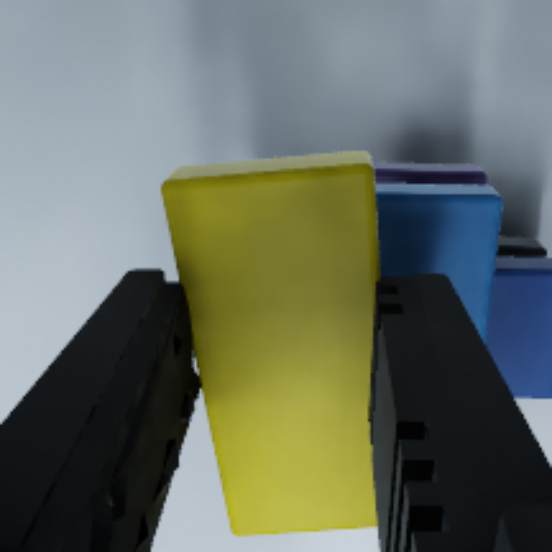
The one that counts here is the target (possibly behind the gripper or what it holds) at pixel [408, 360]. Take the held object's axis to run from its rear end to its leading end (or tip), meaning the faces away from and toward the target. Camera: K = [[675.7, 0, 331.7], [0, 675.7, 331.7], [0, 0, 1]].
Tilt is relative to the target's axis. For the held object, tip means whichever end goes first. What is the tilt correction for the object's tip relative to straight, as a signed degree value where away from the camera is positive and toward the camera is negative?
+3°

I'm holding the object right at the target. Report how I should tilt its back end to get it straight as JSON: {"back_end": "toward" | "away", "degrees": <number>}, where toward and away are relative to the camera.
{"back_end": "toward", "degrees": 3}

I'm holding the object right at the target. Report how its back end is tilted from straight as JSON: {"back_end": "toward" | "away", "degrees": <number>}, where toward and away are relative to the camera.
{"back_end": "away", "degrees": 3}

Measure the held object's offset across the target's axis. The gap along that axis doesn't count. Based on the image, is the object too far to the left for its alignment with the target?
Yes

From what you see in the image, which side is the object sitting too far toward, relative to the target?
The left

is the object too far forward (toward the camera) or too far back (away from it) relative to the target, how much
too far forward, 7 mm

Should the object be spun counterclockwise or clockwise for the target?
Clockwise
